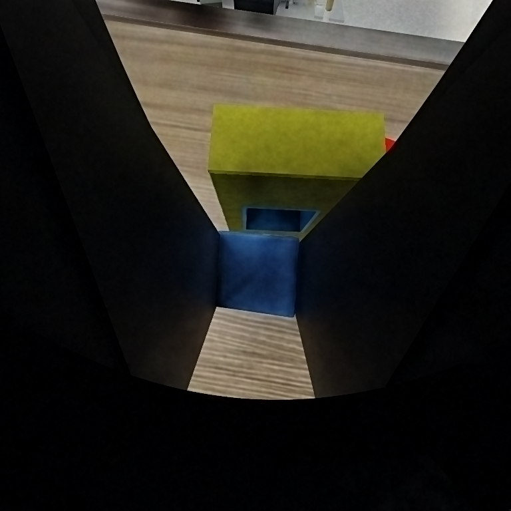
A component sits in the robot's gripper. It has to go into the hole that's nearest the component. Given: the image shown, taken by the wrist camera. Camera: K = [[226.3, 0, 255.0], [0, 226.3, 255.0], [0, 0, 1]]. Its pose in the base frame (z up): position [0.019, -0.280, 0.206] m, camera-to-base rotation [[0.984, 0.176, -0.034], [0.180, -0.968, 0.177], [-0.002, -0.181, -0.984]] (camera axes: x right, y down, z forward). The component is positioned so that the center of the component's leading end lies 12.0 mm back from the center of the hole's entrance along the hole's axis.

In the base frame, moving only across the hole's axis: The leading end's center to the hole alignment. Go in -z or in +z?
-z
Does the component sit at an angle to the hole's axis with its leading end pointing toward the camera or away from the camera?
Toward
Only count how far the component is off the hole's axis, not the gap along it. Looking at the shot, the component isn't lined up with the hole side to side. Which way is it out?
Left
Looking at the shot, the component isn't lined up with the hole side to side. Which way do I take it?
Right
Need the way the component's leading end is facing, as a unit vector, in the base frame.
[-0.10, 0.96, 0.27]
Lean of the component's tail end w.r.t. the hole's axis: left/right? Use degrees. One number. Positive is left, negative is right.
2
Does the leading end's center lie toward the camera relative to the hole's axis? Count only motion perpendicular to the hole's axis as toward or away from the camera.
Yes
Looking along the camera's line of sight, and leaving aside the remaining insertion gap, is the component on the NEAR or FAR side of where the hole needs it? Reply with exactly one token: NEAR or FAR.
NEAR
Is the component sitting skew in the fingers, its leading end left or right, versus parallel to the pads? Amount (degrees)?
0 degrees
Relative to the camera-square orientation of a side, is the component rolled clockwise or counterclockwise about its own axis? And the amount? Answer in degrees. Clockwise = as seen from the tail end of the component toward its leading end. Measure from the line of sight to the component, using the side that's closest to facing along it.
7 degrees counterclockwise
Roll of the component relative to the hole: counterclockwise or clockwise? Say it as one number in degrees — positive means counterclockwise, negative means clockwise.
8
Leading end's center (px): (261, 233)
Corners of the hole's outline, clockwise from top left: (244, 207), (316, 211), (301, 232), (246, 229)
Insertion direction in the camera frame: [0.05, -0.98, 0.18]
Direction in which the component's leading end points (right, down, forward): [0.07, -0.99, -0.10]
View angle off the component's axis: 90 degrees
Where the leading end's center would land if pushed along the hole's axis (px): (262, 205)
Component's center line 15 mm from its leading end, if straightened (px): (259, 270)
